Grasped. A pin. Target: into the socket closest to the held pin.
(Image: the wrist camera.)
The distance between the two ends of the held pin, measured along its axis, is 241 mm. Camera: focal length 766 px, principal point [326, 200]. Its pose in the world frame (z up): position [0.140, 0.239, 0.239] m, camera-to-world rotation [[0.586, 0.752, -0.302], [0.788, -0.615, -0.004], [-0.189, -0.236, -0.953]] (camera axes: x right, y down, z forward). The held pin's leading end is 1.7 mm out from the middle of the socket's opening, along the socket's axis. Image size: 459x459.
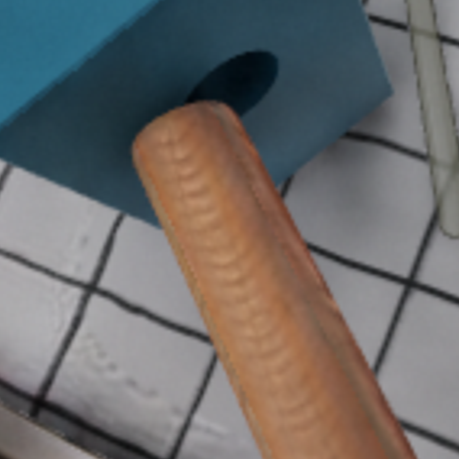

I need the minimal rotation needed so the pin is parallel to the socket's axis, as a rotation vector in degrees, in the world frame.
[0, 1, 10]
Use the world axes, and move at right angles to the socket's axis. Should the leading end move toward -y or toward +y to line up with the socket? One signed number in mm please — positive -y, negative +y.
-14.1
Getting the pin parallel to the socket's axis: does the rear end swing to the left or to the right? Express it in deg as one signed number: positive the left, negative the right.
-10
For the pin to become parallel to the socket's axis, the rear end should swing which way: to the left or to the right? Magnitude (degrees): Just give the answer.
10° right
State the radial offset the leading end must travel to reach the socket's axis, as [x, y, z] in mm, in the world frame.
[0.0, 14.1, -2.7]
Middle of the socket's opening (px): [231, 92]
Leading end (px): [182, 132]
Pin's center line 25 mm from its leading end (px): [226, 225]
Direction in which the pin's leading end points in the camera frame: [-0.44, -0.84, 0.32]
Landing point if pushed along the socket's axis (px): [178, 126]
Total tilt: 10°
